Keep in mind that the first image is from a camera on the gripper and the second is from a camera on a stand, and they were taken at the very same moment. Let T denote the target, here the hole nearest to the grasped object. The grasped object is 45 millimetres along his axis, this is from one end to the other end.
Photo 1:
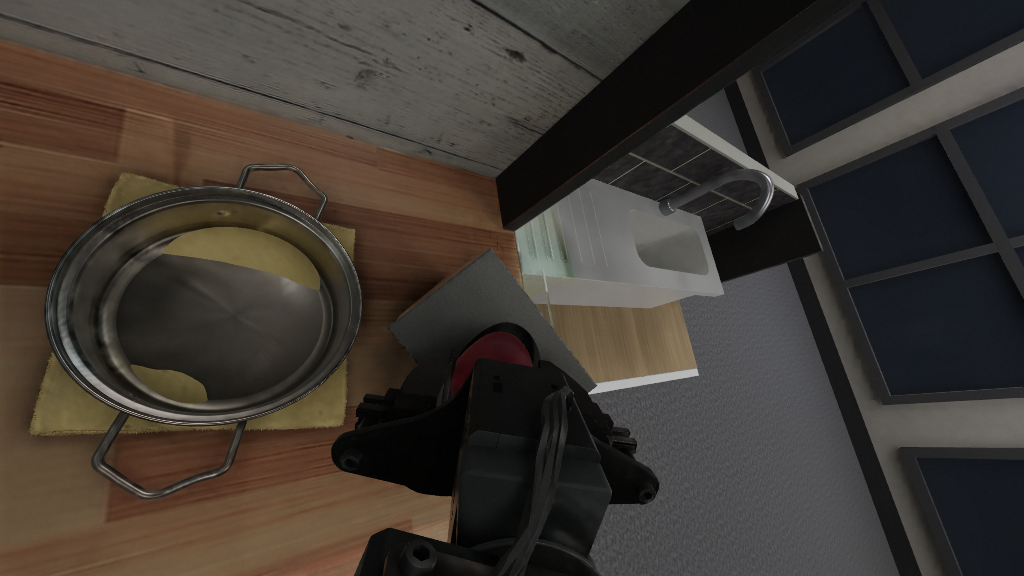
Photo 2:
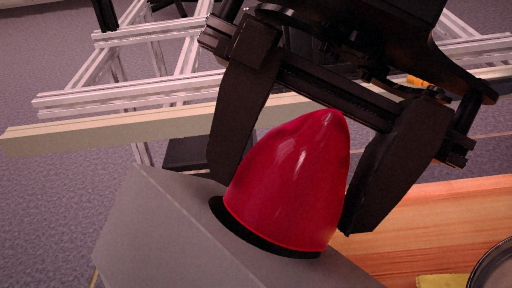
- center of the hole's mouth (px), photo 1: [500, 366]
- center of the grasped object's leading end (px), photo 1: [494, 373]
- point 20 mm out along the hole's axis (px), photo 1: [503, 379]
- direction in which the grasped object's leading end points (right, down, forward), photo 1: [-0.08, -0.09, 0.99]
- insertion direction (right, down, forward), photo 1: [-0.09, -0.11, 0.99]
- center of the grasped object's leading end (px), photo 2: [273, 222]
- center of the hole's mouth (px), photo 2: [263, 226]
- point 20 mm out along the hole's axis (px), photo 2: [288, 175]
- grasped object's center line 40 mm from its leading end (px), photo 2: [323, 120]
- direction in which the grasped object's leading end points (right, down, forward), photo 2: [-0.43, 0.89, 0.13]
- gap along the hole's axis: 2.2 mm
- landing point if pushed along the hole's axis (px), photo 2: [270, 227]
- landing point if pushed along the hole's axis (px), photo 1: [494, 372]
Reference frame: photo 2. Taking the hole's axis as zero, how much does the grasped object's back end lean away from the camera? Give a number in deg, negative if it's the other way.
-1
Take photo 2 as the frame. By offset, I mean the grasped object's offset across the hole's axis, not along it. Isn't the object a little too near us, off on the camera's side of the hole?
No
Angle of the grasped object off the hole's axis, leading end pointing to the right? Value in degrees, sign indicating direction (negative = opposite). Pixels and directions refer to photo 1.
0
